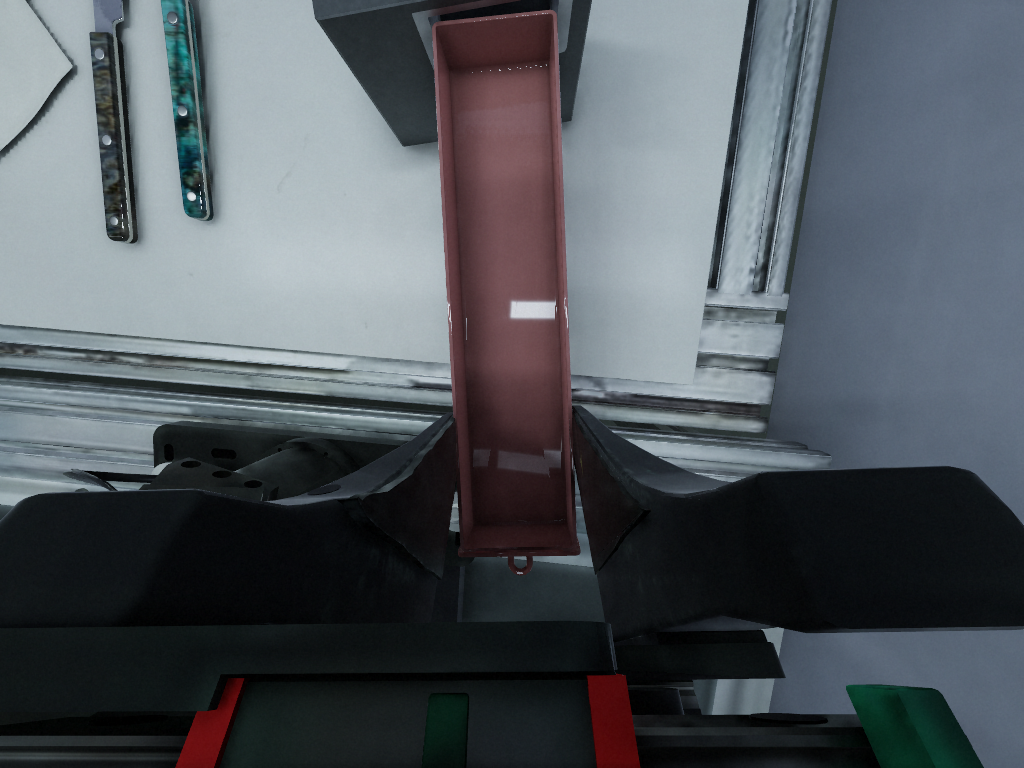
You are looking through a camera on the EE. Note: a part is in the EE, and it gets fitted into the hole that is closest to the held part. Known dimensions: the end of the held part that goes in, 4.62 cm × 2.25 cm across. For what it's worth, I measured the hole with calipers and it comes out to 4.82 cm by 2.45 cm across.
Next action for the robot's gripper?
Swing the part's tail end 3° right and 4° farther from the camera, pivoting on its leading end. Then push it straight in.

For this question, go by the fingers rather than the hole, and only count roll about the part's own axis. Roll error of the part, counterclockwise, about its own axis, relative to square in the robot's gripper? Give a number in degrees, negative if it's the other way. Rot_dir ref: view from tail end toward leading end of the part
1

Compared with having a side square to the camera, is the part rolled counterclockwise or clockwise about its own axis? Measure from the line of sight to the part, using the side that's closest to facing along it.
counterclockwise
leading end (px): [496, 42]
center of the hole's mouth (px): [496, 34]
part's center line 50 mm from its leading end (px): [502, 172]
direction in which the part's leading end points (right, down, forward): [-0.05, -1.00, -0.05]
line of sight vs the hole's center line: 52°
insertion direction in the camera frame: [-0.11, -0.99, -0.12]
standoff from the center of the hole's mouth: 2.8 mm
